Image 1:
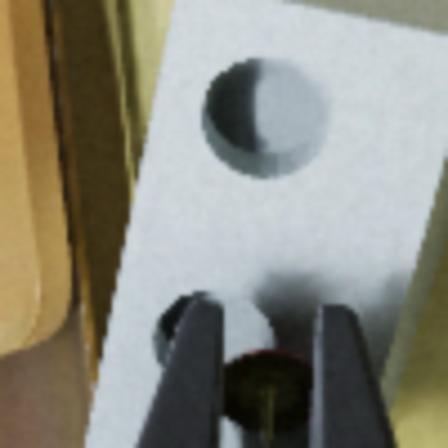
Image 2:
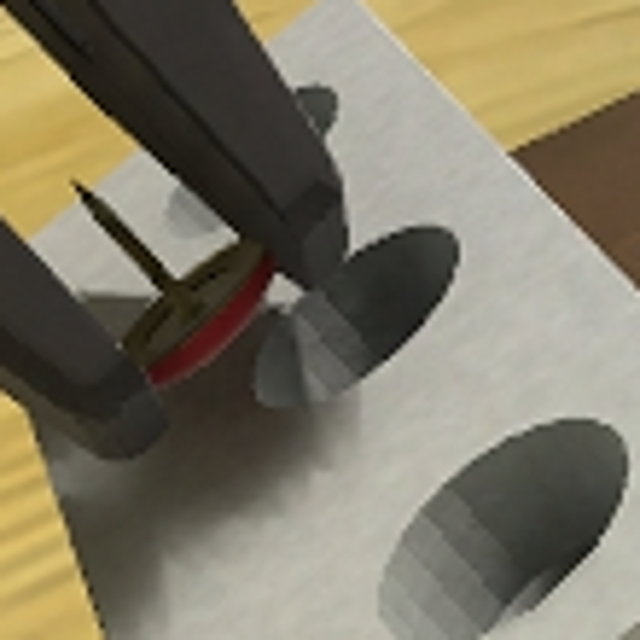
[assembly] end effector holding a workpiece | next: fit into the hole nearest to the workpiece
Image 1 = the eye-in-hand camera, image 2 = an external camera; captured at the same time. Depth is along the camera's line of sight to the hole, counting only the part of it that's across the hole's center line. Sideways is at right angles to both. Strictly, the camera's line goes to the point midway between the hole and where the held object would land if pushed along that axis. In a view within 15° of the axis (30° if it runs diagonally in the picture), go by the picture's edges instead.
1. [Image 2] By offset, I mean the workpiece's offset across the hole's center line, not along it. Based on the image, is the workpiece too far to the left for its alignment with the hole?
Yes

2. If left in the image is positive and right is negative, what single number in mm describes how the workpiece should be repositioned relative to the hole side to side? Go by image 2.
-5.9 mm

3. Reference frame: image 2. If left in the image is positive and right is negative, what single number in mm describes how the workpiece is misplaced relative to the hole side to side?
+5.9 mm

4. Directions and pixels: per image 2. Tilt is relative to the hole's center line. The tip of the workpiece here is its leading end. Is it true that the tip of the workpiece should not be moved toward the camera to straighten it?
Yes

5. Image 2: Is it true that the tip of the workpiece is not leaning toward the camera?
No

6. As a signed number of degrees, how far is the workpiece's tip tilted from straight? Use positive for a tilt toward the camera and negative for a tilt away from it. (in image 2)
+9°
